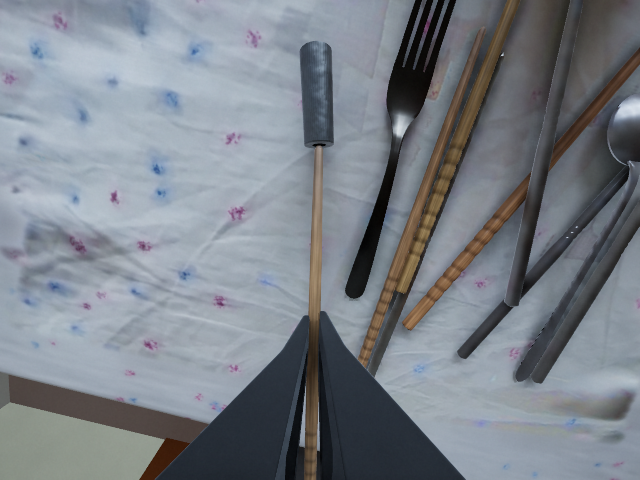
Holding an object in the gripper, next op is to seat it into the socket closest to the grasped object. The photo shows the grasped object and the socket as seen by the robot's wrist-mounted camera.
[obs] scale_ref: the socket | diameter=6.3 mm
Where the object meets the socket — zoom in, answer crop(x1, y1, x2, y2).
crop(270, 120, 370, 220)
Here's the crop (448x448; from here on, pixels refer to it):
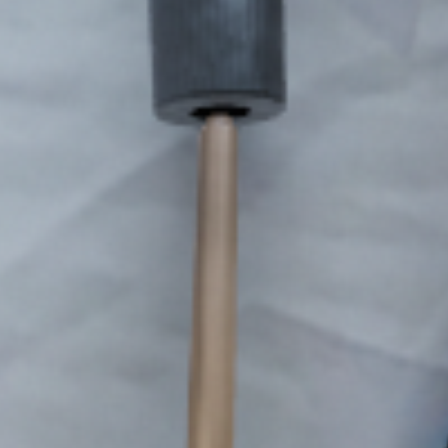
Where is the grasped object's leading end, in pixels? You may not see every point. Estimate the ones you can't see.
(219, 118)
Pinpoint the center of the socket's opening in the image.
(219, 112)
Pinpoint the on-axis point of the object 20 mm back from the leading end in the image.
(213, 325)
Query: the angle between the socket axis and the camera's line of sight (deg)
77 deg
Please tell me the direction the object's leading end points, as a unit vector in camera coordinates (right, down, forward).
[0.03, -0.99, -0.16]
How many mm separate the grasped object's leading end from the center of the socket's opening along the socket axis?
1 mm
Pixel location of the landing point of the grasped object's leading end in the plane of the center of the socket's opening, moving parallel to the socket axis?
(218, 102)
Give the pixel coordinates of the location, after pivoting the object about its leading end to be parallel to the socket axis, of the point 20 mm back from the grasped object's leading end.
(226, 326)
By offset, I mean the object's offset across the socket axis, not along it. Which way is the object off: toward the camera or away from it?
Toward the camera, 4 mm.
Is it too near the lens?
Yes
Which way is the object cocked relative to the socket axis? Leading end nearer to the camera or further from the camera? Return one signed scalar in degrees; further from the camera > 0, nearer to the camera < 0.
4
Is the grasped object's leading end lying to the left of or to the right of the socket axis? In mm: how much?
0 mm
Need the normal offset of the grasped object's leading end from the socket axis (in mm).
4 mm
